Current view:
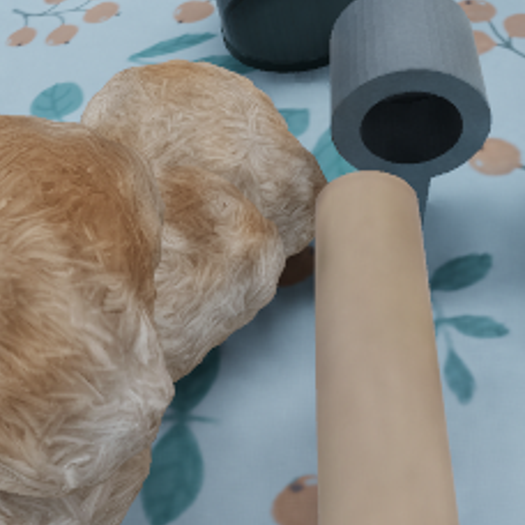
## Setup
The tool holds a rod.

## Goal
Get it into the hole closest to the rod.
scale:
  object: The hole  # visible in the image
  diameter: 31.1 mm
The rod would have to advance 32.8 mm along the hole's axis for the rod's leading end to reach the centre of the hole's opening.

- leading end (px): (366, 205)
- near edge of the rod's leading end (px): (361, 168)
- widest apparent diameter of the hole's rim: 103 px
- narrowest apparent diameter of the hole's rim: 72 px
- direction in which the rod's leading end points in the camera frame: [-0.08, -0.69, 0.72]
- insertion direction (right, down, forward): [-0.07, -0.75, 0.66]
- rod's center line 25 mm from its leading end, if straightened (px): (370, 285)
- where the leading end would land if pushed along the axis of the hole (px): (362, 117)

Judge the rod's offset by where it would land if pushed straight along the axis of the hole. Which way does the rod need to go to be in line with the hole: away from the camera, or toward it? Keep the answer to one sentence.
It needs to go away from the camera.

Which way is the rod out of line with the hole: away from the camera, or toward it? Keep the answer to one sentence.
It is out of line toward the camera.

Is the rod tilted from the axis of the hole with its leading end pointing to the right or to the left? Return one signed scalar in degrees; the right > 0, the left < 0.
-1

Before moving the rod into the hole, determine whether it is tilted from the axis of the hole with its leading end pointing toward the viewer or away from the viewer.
away

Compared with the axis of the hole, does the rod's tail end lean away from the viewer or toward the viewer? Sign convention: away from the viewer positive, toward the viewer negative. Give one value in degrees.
-5

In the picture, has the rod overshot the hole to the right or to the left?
It has overshot to the left.
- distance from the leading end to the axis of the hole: 16 mm
